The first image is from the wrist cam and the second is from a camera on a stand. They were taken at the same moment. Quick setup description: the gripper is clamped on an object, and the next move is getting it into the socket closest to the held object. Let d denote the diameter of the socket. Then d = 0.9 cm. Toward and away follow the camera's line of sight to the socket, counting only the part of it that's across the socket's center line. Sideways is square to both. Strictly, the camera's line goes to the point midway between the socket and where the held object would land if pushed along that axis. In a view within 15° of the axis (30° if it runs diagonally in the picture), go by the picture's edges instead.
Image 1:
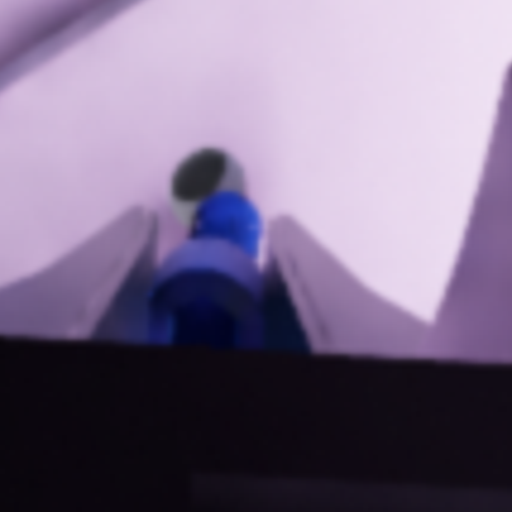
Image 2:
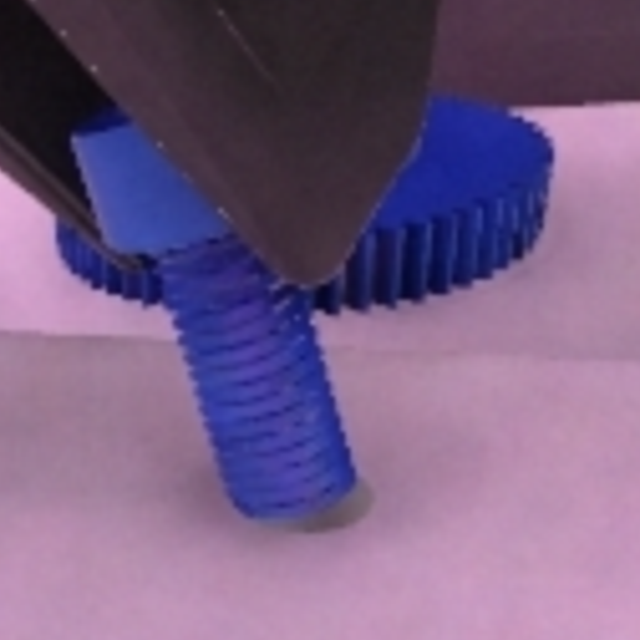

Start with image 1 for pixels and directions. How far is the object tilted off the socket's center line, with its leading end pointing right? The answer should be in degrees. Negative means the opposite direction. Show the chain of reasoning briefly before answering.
Leading end at (227, 226)
20 mm back along its center line: (208, 302)
If it were straight, that would be at (260, 282)
The difference has a component of 55.7 px left
At about 10.28 px/mm, that's 55.7 / 10.28 = 5.4 mm
Its rear end leans asin(5.4 / 20) = 16° that way, so its leading end points right
Final answer: 16

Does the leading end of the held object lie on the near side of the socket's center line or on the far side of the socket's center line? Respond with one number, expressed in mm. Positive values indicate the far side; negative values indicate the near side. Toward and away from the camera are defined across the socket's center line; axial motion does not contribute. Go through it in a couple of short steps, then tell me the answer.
Image 1: leading end at (227, 226), socket at (208, 190)
Image 2: leading end at (291, 487), socket at (300, 490)
Let g be the gap along the axis, d the offset away from image 1's camera, and s the offset to the right in image 1
s ≈ -0.4 mm
In image 1 it looks 4.4 mm out along the axis: 0.28 g + 0.96 d = 4.4
In image 2 it looks 0.2 mm out along the axis: 0.82 g - 0.57 d - 0.03 s = 0.2
Solving: g = 2.8 mm, d = 3.8 mm
Final answer: 3.8
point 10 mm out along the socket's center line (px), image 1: (222, 213)
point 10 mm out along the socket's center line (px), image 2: (304, 369)
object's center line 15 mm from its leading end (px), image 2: (229, 287)
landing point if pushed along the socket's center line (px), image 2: (289, 521)
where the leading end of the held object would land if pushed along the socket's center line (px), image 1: (223, 220)
